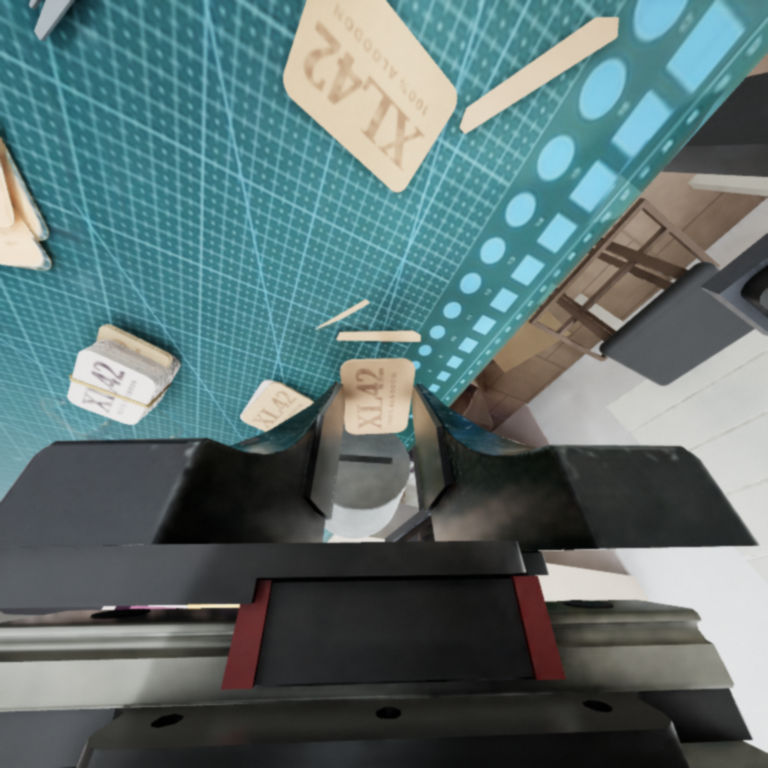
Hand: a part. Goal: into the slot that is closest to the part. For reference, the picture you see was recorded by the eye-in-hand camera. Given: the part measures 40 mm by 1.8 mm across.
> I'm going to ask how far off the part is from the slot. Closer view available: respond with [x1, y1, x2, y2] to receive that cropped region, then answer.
[280, 330, 450, 500]
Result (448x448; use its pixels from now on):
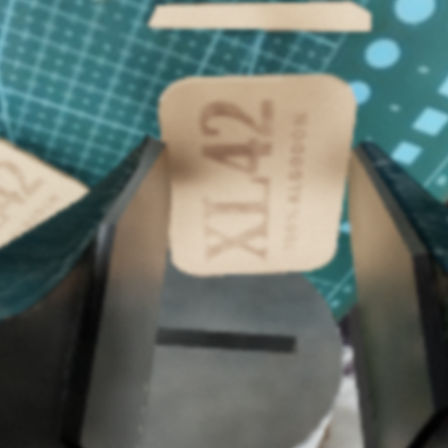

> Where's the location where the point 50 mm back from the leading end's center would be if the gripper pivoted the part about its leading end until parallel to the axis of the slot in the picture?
(286,117)

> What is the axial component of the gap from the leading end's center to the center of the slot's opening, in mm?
16.6 mm

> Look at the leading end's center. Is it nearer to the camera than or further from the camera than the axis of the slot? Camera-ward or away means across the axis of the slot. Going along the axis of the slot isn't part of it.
Further

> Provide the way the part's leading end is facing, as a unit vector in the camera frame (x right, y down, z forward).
[-0.04, 0.76, 0.65]

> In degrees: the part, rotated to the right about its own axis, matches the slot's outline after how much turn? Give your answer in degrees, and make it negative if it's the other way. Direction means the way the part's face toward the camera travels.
-3

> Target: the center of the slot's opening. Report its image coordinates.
(213,339)

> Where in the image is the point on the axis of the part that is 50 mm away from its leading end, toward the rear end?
(258,114)

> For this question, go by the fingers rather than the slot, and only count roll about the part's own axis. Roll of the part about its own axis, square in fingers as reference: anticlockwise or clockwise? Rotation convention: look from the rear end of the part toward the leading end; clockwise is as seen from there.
Anticlockwise

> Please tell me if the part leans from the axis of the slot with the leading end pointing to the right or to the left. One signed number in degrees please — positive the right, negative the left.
7

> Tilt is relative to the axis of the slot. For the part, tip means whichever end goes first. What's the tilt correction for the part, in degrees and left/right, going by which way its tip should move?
7° left

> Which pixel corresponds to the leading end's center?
(253,270)

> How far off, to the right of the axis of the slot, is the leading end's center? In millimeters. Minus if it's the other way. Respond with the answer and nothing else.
6.5
